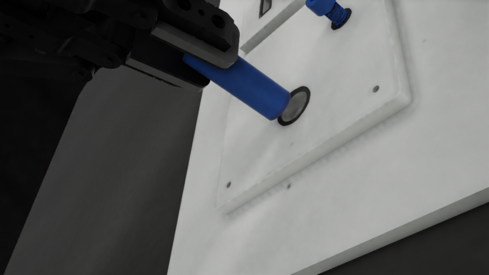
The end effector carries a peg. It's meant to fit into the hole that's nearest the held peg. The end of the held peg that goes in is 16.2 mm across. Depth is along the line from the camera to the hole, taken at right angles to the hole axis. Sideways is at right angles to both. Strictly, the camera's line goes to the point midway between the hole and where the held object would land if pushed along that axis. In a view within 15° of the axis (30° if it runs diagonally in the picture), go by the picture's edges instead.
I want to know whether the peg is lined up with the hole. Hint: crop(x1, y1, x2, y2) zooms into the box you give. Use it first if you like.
crop(210, 50, 340, 180)
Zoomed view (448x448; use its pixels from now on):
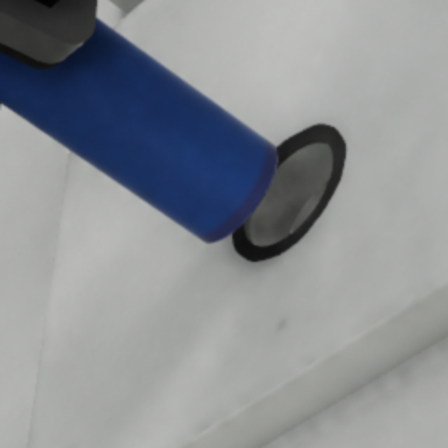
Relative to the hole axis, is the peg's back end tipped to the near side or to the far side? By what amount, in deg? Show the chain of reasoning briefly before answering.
If it were straight, the peg would be seen about 62° from end-on
It's seen about 69° from end-on
Its back end leans 69 - 62 = 7° to the far side, so its leading end points to the near side
Final answer: Far side, 7°
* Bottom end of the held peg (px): [240, 194]
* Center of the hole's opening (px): [288, 192]
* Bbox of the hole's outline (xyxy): [244, 139, 332, 246]
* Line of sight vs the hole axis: 61°
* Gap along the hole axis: 6.4 mm
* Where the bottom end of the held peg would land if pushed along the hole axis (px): [274, 218]
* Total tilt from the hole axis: 7°
